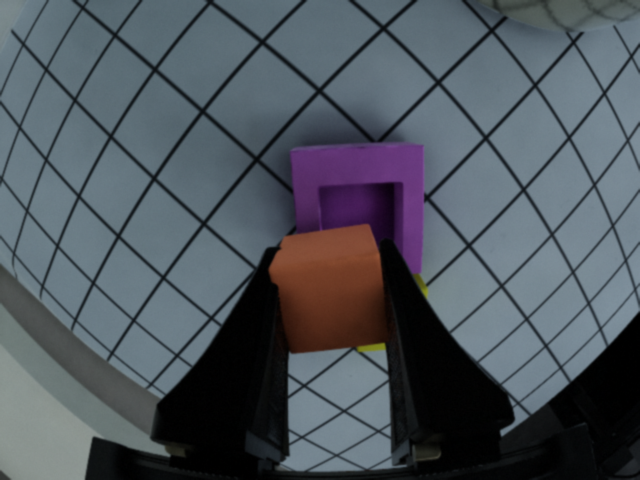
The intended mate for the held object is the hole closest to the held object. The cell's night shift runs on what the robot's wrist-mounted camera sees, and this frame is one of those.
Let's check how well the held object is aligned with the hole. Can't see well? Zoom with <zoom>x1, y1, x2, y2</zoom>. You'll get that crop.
<zoom>180, 140, 420, 380</zoom>
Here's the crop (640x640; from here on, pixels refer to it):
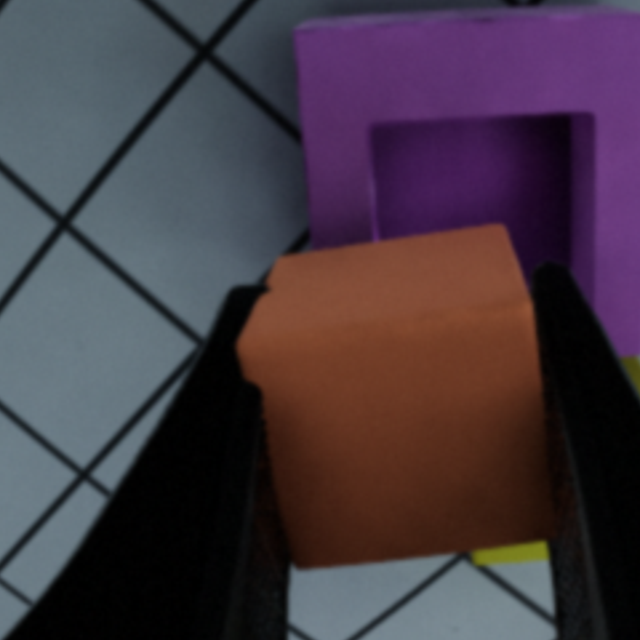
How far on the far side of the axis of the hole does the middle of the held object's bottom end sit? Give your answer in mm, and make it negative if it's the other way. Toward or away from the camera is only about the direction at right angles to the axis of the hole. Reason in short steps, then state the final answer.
Leading end at x=406, y=341, hole at x=485, y=225
Gap along the axis ≈ 10.6 mm
Pushed straight in, it lands at x=405, y=315
Its miss has a component of 75.7 px farther from the camera
Scale that way ≈ 5.82 px/mm
Offset = 75.7 / 5.82 = 13.0 mm
Answer: 13.0
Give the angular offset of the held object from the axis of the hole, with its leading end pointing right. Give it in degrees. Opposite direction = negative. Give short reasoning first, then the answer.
Leading end at x=406, y=341
30 mm back along its center line: x=404, y=437
If it were straight, that would be at x=410, y=441
The difference has a component of 5.4 px left
At about 8.14 px/mm, that's 5.4 / 8.14 = 0.7 mm
Its tail end leans asin(0.7 / 30) = 1° that way, so its leading end points right
Answer: 1
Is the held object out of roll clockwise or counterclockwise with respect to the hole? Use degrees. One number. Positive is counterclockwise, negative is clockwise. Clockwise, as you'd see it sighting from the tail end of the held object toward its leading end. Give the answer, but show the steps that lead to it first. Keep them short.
Across its leading end, its midline runs from x=297, y=356 to x=517, y=325
Matched to the hole, that would run from x=295, y=346 to x=518, y=336
So it's rolled about 6° counterclockwise
Answer: 6
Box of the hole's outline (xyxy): [365, 111, 595, 332]
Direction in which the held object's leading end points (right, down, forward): [0.05, -0.31, 0.95]
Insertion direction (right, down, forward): [0.02, -0.33, 0.94]
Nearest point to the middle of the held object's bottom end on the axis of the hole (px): x=492, y=245
